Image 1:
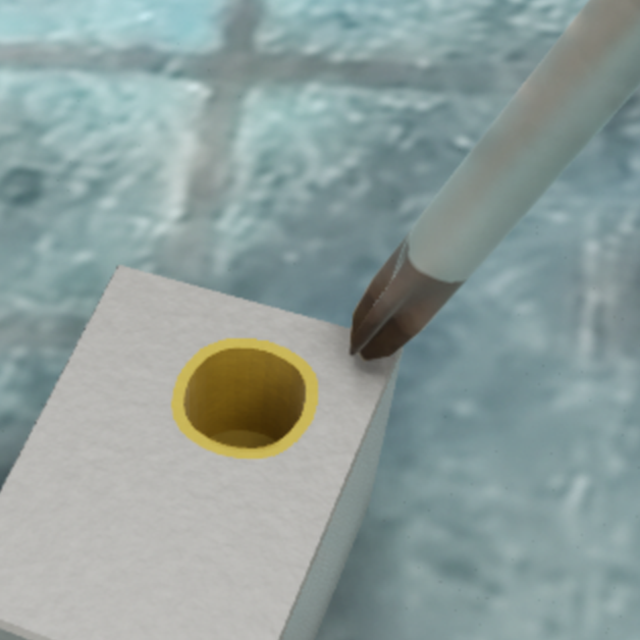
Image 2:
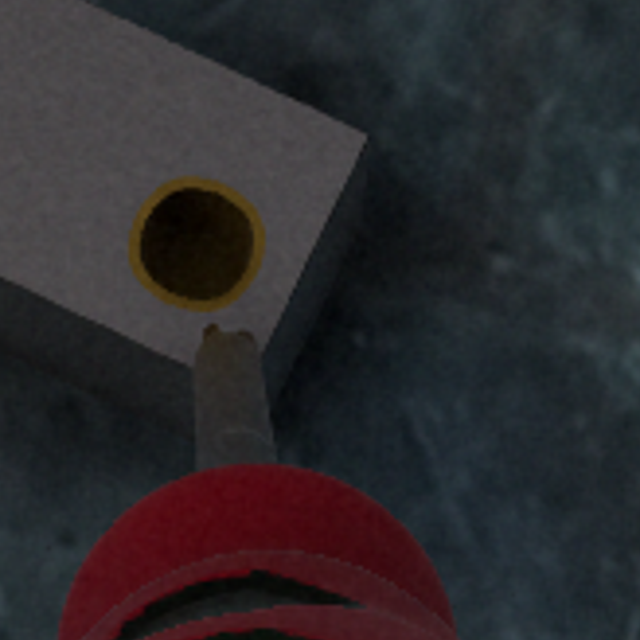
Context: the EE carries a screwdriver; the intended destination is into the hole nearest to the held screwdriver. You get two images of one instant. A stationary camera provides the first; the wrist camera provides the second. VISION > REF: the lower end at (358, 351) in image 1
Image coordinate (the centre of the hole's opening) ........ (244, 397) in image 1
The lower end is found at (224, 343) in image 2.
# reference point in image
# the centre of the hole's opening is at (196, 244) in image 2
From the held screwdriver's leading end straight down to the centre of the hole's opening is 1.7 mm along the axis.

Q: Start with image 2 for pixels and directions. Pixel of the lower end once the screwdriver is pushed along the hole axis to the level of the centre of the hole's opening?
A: (224, 348)
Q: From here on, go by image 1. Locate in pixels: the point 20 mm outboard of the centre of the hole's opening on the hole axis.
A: (250, 248)
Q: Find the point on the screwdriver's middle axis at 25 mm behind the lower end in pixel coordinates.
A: (533, 141)
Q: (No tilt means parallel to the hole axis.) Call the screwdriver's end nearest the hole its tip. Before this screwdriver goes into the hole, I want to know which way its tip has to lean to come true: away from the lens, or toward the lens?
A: Away from the lens
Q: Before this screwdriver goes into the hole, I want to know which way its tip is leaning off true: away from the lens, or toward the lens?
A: Toward the lens
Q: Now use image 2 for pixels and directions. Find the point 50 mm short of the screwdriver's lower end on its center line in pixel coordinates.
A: (233, 434)
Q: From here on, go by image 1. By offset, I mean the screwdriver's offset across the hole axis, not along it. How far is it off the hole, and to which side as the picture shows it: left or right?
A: 9 mm to the right
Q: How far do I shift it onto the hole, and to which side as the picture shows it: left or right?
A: 9 mm to the left
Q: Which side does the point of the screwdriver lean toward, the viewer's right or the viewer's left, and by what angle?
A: The viewer's left, 22°
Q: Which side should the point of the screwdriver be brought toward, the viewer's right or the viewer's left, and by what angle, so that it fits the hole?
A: The viewer's right, 22°
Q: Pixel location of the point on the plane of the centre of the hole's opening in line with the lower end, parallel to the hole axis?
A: (356, 363)
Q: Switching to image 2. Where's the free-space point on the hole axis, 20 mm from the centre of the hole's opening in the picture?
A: (193, 176)
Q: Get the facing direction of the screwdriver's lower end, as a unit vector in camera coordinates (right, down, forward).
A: [-0.04, -0.32, 0.95]
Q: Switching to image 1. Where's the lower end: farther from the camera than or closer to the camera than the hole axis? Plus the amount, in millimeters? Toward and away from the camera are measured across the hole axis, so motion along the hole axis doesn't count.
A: farther, 4 mm
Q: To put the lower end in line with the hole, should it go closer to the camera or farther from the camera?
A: closer
